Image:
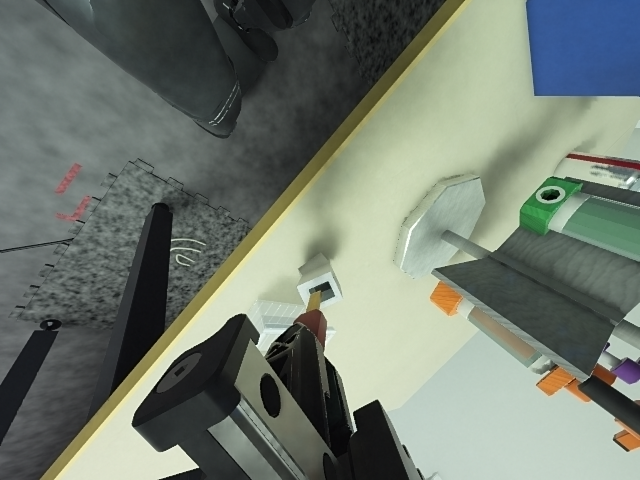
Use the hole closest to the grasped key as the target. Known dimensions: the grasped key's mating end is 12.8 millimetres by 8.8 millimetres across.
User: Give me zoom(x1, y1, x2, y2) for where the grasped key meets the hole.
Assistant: zoom(270, 240, 370, 340)
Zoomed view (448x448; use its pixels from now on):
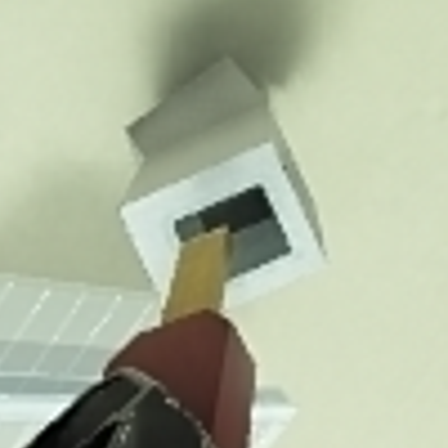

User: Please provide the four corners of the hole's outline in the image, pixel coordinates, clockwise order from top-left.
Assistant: (170, 222), (261, 182), (293, 252), (203, 292)

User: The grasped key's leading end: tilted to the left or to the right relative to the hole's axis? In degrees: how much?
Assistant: Right, 1.8 deg

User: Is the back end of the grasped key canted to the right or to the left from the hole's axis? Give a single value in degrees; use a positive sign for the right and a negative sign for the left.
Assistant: -1.8

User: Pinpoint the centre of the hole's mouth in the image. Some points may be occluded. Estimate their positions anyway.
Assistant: (232, 237)

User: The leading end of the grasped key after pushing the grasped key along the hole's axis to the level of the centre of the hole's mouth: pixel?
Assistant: (210, 221)

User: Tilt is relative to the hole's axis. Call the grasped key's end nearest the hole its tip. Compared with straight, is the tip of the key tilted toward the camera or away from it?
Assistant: The tip is tilted 14.9° toward the camera.

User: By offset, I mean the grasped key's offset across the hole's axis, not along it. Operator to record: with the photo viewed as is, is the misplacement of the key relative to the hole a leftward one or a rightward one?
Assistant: Leftward

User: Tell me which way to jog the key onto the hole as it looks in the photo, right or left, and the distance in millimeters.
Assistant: Right, 4.2 millimeters

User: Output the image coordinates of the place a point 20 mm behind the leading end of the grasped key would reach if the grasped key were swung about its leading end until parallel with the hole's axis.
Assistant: (201, 276)

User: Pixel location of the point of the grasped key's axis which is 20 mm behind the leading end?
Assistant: (192, 307)

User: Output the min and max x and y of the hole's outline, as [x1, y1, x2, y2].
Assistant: [170, 182, 293, 292]

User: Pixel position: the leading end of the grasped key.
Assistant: (208, 237)

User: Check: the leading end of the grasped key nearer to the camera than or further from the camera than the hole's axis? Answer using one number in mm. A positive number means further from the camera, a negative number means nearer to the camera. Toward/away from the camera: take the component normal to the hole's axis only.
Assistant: -2.3
